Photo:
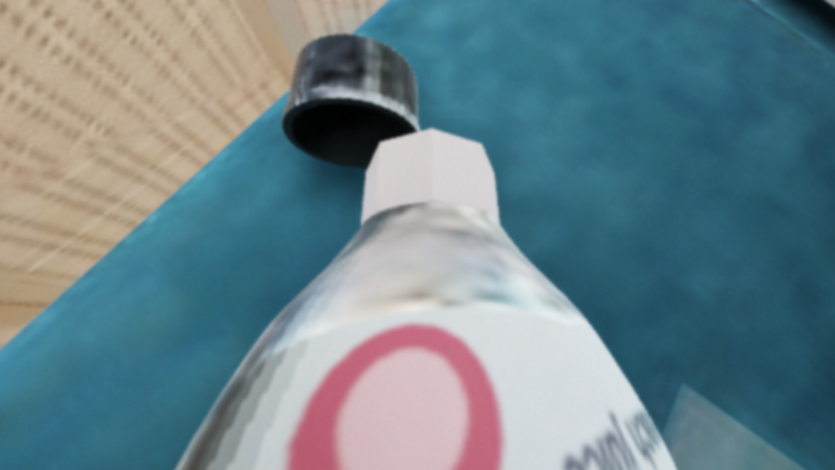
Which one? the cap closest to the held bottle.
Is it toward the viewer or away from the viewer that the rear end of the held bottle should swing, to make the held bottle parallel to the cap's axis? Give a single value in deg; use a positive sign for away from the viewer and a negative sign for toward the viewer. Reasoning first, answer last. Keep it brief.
If it were straight, the held bottle would be seen about 64° from end-on
It's seen about 55° from end-on
Its rear end leans 64 - 55 = 9° toward the viewer, so its leading end points away from the viewer
=> 9
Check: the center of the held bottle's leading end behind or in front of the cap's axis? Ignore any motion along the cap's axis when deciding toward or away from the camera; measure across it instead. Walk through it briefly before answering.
Leading end at (431, 172), cap at (354, 139)
Gap along the axis ≈ 14.2 mm
Pushed straight in, it lands at (430, 117)
Its miss has a component of 28.2 px toward the viewer
Scale that way ≈ 2.27 px/mm
Offset = 28.2 / 2.27 = 12.4 mm
=> in front
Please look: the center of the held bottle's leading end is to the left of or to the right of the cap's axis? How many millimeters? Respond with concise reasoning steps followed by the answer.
Leading end at (431, 172), cap at (354, 139)
Gap along the axis ≈ 14.2 mm
Pushed straight in, it lands at (430, 117)
Its miss has a component of 75.4 px to the right
Scale that way ≈ 4.19 px/mm
Offset = 75.4 / 4.19 = 18.0 mm
=> 18.0 mm right
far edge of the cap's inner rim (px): (358, 165)
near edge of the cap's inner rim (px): (349, 103)
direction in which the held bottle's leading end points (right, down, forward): [-0.05, -0.89, 0.46]
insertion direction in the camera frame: [-0.04, -0.95, 0.31]
